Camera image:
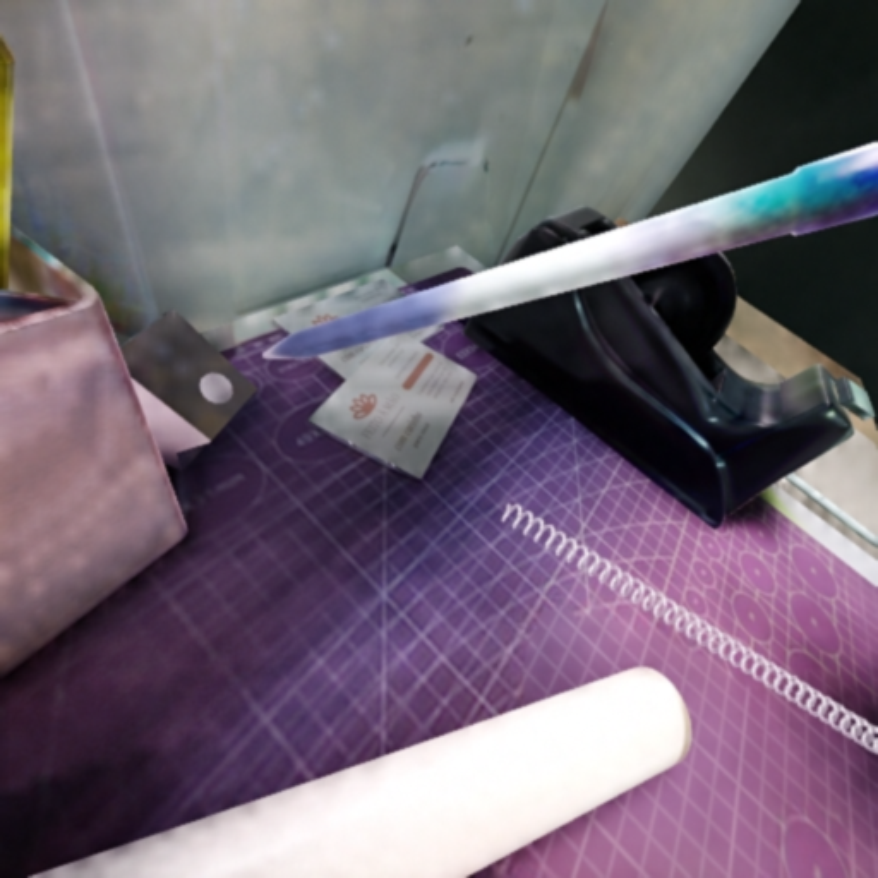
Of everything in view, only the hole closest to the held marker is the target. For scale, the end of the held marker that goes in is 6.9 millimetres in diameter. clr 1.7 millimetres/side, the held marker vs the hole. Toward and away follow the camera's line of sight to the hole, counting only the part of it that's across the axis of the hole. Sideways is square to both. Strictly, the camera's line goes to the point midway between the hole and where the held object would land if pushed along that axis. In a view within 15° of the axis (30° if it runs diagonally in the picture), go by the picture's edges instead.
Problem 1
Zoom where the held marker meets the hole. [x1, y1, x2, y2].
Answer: [140, 300, 340, 500]
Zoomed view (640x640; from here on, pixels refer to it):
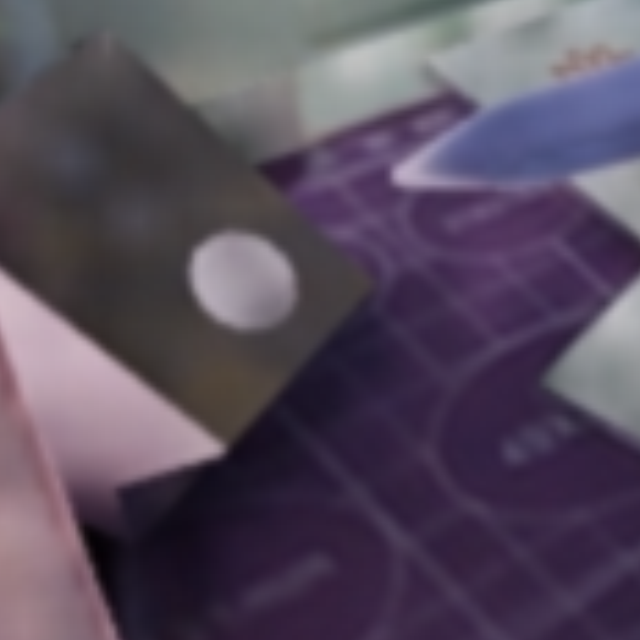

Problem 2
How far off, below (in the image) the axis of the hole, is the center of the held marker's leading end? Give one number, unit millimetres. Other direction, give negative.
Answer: -2.3

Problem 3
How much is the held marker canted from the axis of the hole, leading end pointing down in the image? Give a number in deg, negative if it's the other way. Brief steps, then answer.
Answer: Leading end at (400, 177)
20 mm back along its center line: (562, 130)
If it were straight, that would be at (545, 105)
The difference has a component of 30.8 px down in the image
At about 13.94 px/mm, that's 30.8 / 13.94 = 2.2 mm
Its rear end leans asin(2.2 / 20) = 6° that way, so its leading end points up in the image
So: -6

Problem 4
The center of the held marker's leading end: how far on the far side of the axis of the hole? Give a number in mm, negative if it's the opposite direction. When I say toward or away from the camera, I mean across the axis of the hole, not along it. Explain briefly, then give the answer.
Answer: Leading end at (400, 177), hole at (245, 281)
Gap along the axis ≈ 34.9 mm
Pushed straight in, it lands at (210, 271)
Its miss has a component of 23.3 px toward the camera
Scale that way ≈ 9.35 px/mm
Offset = 23.3 / 9.35 = 2.5 mm
So: -2.5
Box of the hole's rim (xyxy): [191, 232, 295, 330]
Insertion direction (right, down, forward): [-0.81, 0.15, 0.57]
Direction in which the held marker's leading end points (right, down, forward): [-0.86, 0.07, 0.51]
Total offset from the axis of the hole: 3.4 mm
